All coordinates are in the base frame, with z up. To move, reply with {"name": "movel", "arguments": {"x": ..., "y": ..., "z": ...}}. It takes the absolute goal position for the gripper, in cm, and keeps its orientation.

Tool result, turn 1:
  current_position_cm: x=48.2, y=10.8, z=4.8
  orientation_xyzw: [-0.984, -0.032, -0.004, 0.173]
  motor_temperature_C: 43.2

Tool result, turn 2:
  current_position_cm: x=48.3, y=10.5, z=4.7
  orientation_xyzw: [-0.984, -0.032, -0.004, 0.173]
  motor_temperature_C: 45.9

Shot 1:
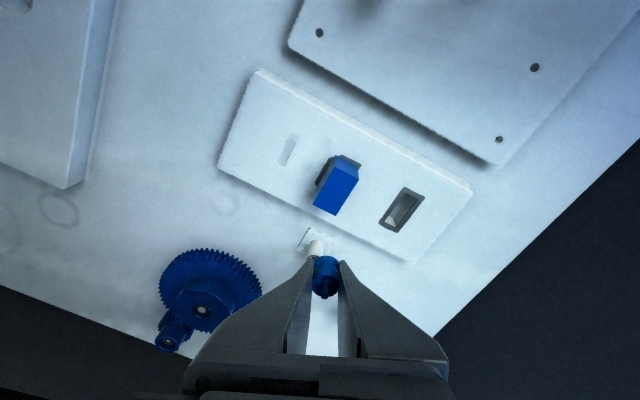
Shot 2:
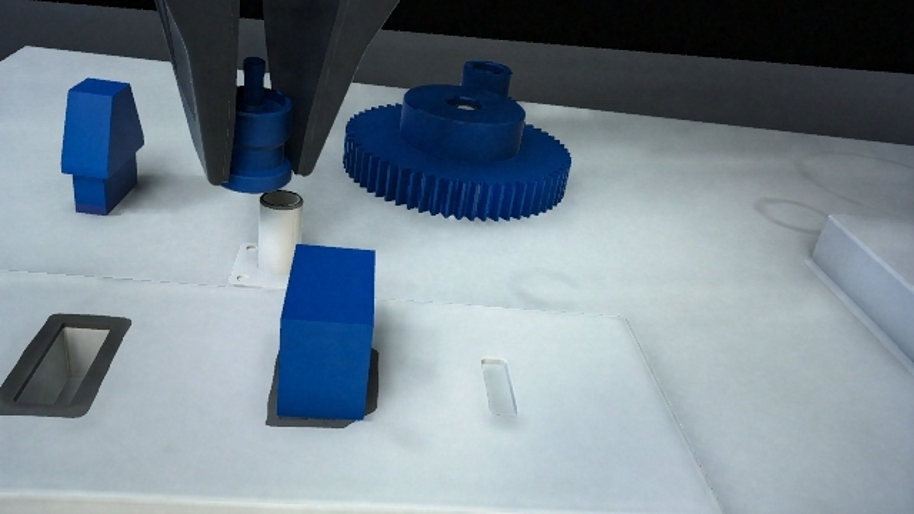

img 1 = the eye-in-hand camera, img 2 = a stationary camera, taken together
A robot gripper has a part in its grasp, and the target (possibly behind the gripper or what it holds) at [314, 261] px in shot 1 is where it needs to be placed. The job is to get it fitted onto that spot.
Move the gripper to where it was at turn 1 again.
{"name": "movel", "arguments": {"x": 48.2, "y": 10.8, "z": 4.8}}
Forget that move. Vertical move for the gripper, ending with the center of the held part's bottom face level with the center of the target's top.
{"name": "movel", "arguments": {"x": 48.3, "y": 10.5, "z": 4.1}}
